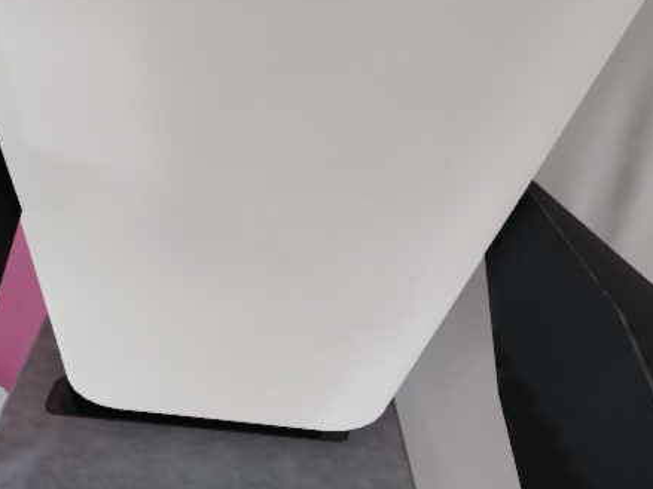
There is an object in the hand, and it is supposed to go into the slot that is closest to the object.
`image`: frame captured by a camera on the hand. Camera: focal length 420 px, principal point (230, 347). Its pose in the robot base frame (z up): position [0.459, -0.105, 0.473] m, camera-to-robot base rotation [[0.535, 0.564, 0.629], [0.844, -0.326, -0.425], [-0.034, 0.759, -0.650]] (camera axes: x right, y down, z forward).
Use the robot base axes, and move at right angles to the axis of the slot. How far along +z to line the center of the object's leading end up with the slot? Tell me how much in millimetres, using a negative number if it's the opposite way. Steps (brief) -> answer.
Move right ≈ -6.9 mm, along [0.62, 0.78, 0.05]
Move to the far side ≈ 3.1 mm, along [0.03, 0.04, -1.00]
z: -6.9 × 0.05 + 3.1 × -1.0 = -3.4 mm
Answer: -3.4
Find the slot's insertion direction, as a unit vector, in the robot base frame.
[0.78, -0.62, 0.00]
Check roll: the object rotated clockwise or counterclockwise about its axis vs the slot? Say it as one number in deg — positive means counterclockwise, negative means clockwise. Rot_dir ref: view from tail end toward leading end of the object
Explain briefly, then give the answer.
Across its leading end, its midline runs from (105, 393) to (343, 418)
Matched to the slot, that would run from (105, 395) to (343, 417)
So it's rolled about 1° clockwise
Answer: -1
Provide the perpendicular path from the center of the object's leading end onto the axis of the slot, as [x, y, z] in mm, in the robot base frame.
[-4.1, -5.2, -3.5]
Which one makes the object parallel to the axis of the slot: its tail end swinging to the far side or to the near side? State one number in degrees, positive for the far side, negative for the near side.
1
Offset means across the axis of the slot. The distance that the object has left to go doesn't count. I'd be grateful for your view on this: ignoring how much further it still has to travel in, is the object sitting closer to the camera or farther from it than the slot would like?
closer
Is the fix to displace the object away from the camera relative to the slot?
Yes
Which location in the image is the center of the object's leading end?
(225, 406)
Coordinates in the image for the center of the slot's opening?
(201, 406)
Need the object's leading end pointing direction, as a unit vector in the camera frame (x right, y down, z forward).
[-0.09, 0.64, 0.77]
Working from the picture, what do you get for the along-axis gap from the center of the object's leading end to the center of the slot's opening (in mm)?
6.8 mm
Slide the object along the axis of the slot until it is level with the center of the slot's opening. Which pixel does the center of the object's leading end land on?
(223, 418)
